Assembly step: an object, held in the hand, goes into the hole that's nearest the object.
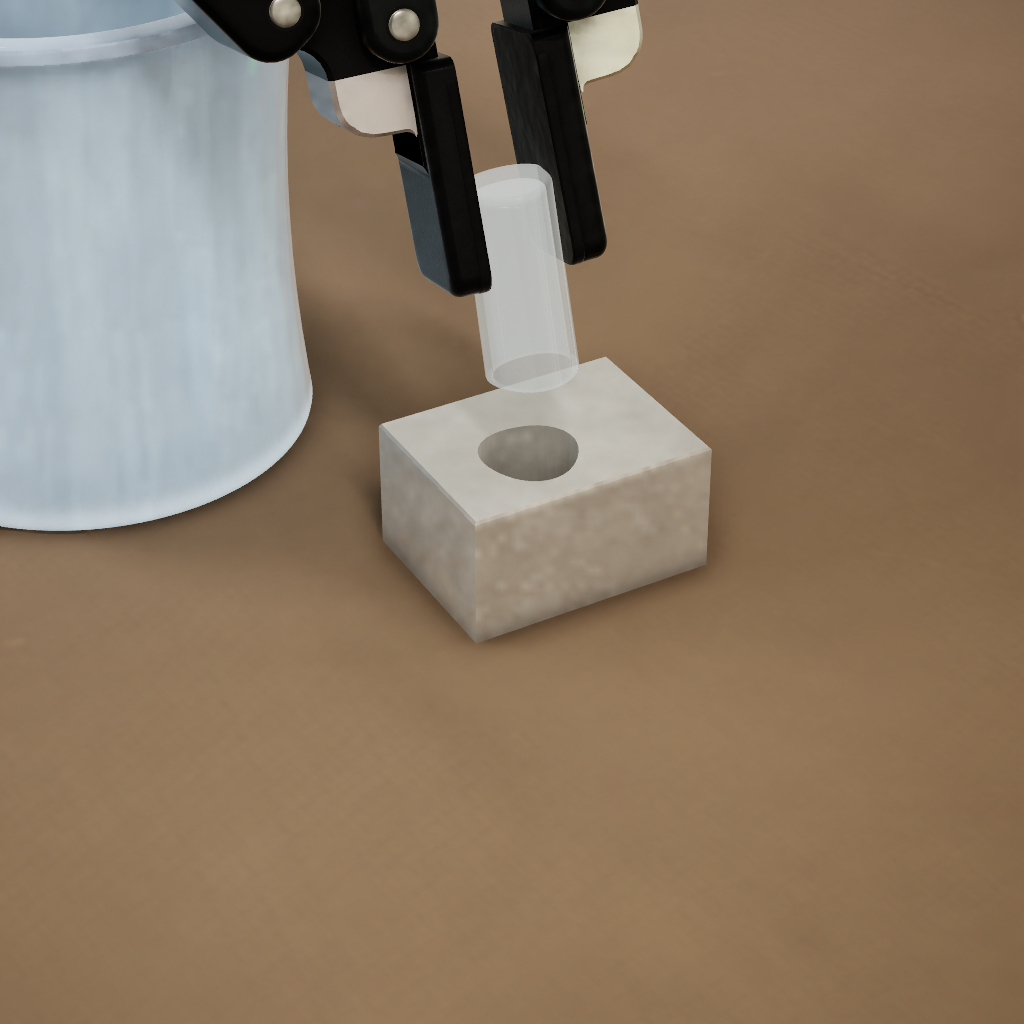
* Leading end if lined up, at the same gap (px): (530, 371)
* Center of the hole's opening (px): (530, 452)
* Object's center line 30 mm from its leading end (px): (510, 204)
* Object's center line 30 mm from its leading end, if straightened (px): (534, 211)
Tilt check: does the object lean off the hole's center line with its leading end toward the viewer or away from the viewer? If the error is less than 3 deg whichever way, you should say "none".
Toward
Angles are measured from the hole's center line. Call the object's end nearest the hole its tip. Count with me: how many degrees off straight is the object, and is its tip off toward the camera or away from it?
6 degrees, toward the camera.
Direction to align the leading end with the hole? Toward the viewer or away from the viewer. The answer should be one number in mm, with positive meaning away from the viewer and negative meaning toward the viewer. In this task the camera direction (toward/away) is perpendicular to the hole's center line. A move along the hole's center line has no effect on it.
0.1
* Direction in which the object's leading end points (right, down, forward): [0.13, 0.87, 0.48]
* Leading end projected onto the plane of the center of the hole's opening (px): (534, 452)
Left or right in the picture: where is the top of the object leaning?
Left
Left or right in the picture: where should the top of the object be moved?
Right
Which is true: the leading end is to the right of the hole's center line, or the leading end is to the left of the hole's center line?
Right
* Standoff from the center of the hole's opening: 16.0 mm
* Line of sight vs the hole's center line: 57 deg
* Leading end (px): (534, 371)
